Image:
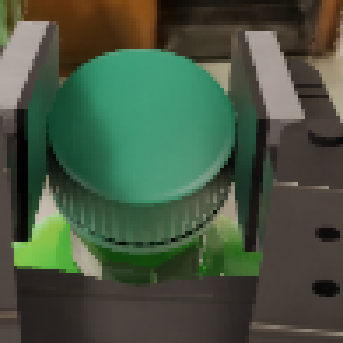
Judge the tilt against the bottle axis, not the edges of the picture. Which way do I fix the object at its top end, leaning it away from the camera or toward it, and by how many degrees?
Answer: Away from the camera, 4°

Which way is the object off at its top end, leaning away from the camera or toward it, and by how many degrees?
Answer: Toward the camera, 4°

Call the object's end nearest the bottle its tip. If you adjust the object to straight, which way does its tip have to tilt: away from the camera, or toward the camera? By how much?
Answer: Toward the camera, 4 degrees
